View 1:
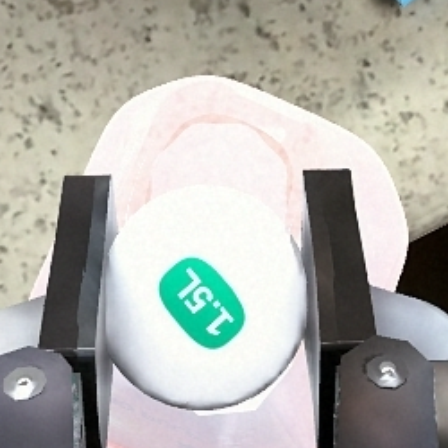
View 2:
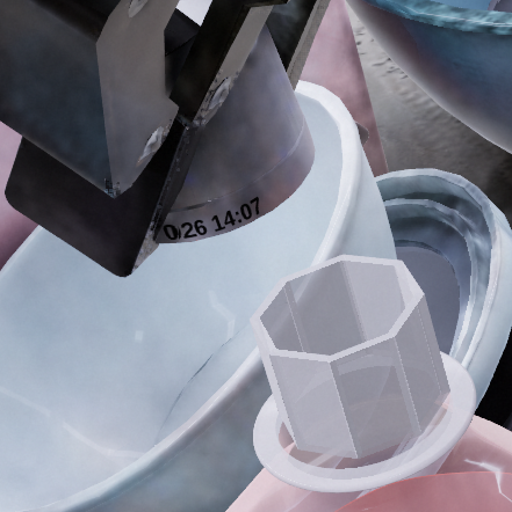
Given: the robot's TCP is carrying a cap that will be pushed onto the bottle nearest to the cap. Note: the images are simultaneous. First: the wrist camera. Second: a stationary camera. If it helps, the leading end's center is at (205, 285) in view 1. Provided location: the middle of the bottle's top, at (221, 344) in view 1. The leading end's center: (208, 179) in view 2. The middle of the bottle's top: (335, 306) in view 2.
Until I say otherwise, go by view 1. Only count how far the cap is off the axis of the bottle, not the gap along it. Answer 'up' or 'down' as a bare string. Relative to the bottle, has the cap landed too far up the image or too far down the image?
up
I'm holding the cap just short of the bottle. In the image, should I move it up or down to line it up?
down
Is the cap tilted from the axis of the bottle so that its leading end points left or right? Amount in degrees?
0°
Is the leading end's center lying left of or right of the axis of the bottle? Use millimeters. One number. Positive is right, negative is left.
-2.6
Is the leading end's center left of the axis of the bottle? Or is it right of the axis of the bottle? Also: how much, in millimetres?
2.6 mm left
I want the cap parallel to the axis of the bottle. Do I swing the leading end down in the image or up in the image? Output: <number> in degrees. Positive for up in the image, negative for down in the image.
2
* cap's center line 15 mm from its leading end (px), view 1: (203, 298)
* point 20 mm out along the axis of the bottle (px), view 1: (222, 372)
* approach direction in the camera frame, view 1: [-0.04, 0.05, 1.00]
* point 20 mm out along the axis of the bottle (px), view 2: (303, 193)
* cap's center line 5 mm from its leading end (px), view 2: (198, 150)
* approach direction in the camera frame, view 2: [0.22, 0.82, 0.53]
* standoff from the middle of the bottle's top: 22.1 mm
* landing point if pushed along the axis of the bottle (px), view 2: (246, 302)
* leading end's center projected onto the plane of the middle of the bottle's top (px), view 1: (207, 263)
